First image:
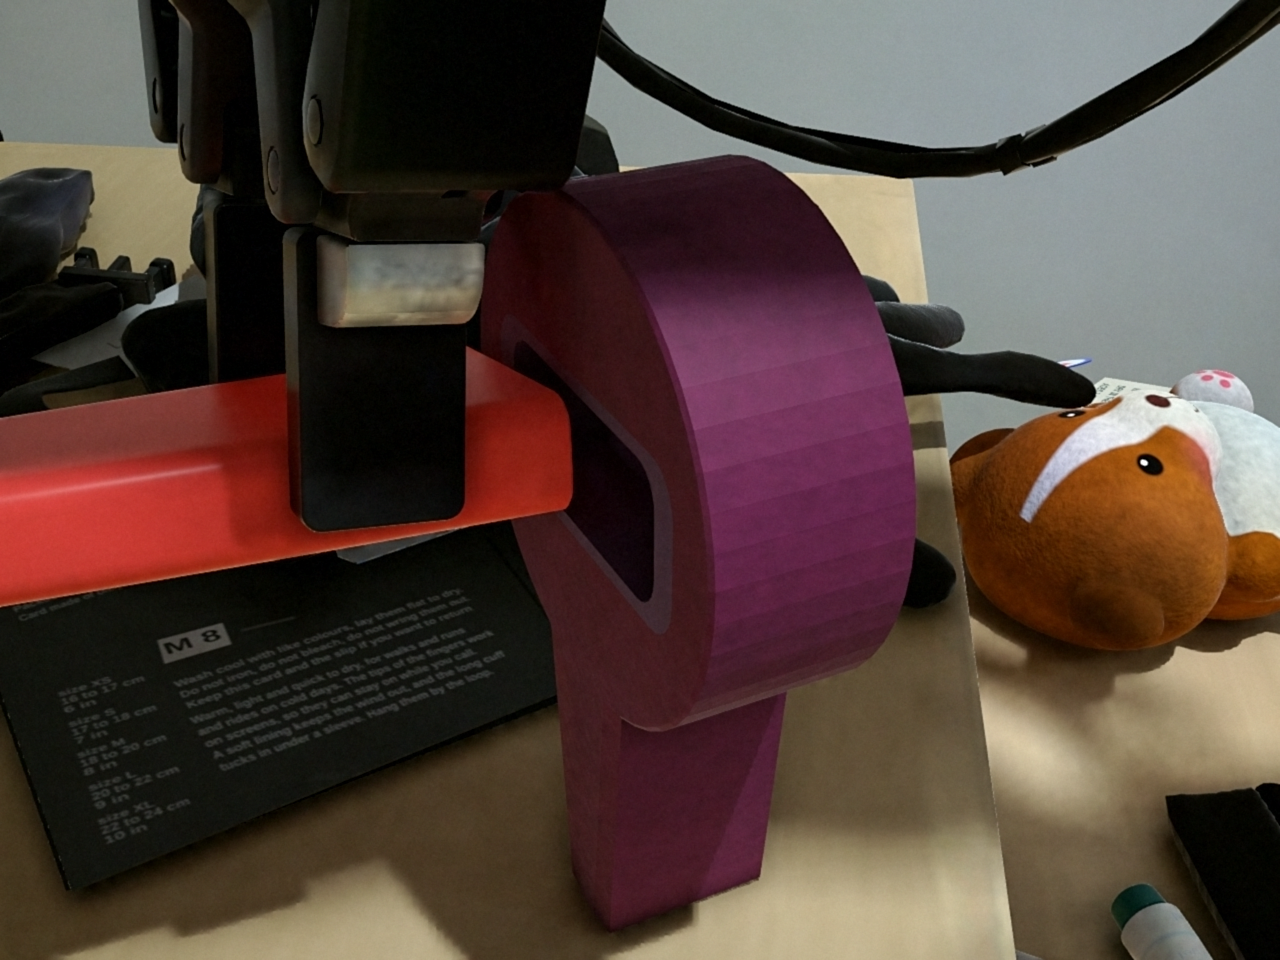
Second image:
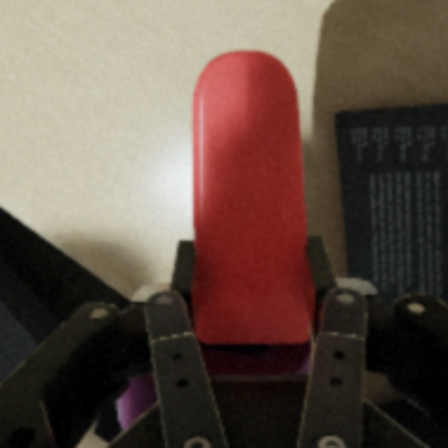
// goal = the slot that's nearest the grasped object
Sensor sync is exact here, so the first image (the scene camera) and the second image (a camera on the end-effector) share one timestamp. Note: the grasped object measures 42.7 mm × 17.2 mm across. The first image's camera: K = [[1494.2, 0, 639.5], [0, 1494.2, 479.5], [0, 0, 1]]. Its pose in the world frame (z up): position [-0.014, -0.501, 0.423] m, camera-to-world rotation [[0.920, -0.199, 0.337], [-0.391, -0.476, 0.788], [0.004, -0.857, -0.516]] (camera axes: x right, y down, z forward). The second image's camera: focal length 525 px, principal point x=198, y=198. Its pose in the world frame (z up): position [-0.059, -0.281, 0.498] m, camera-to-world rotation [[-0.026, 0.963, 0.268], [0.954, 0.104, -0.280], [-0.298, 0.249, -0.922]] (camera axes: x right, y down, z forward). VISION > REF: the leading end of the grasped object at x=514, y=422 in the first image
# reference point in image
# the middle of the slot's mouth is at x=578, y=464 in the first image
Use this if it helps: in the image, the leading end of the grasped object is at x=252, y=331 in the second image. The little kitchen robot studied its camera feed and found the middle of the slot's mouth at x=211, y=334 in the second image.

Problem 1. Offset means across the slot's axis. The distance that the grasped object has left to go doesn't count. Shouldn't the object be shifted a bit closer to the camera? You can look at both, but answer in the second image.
No
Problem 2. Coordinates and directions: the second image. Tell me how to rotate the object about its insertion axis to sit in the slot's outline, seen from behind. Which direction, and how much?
Clockwise, 13 degrees
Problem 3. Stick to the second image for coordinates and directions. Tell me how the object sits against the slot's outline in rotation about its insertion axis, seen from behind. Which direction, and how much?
Counterclockwise, 13 degrees
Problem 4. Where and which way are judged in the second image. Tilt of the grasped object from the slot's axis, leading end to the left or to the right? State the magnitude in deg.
right, 2 deg
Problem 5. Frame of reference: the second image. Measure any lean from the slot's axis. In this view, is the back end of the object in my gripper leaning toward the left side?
Yes
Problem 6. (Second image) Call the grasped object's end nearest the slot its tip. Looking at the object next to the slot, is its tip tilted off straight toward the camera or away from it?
Its tip is tilted off away from the camera.
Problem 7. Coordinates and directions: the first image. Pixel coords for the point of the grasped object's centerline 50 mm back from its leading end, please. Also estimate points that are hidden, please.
x=172, y=475
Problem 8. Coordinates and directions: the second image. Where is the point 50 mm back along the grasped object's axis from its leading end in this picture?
x=249, y=211
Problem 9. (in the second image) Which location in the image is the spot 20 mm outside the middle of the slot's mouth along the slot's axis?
x=210, y=288
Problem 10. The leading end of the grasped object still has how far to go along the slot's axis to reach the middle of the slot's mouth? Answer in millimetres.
3.2 mm
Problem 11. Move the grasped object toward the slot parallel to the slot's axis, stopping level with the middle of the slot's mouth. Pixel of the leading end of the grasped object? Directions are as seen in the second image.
x=252, y=338
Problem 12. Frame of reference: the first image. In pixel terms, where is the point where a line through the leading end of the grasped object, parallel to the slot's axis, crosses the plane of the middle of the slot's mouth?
x=533, y=418
